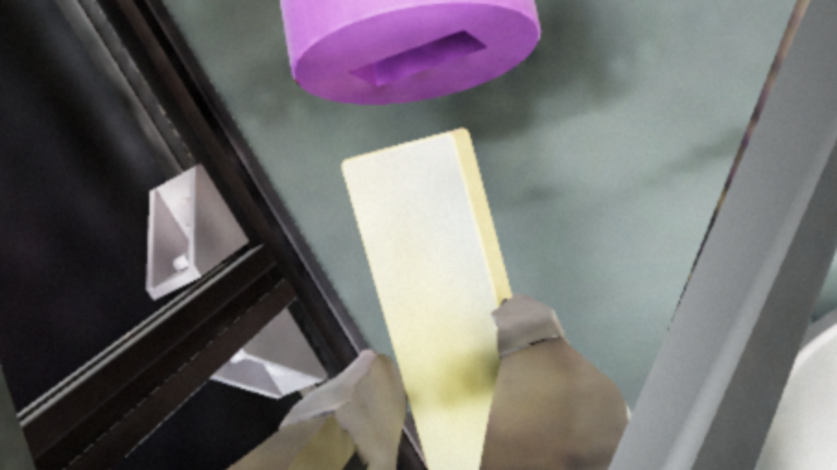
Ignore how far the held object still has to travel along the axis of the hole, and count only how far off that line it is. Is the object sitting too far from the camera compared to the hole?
Yes

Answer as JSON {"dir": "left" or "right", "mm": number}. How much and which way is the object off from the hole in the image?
{"dir": "left", "mm": 6.1}

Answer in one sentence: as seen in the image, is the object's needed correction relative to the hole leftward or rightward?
Its needed correction is rightward.

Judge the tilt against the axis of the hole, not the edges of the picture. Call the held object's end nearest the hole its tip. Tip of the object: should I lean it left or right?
Right.

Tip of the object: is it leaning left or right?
Left.

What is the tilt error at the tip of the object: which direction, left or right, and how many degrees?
Left, 5°

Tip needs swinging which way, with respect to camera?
Away from the camera.
